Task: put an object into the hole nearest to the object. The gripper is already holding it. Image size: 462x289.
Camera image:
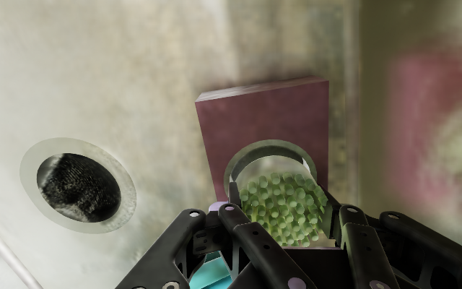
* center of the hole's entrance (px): [269, 182]
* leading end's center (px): [272, 188]
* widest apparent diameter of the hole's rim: 82 px
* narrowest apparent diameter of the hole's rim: 68 px
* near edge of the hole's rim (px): [260, 146]
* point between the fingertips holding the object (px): [272, 192]
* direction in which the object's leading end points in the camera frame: [0.00, -0.40, 0.92]
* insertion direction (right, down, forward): [0.02, -0.40, 0.92]
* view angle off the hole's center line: 34°
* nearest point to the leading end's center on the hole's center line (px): [269, 183]
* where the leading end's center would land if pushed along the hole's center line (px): [272, 187]

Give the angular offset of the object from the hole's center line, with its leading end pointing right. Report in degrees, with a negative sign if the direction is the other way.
-1

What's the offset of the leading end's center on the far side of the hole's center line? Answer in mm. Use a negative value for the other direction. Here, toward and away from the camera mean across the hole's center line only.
+4.9
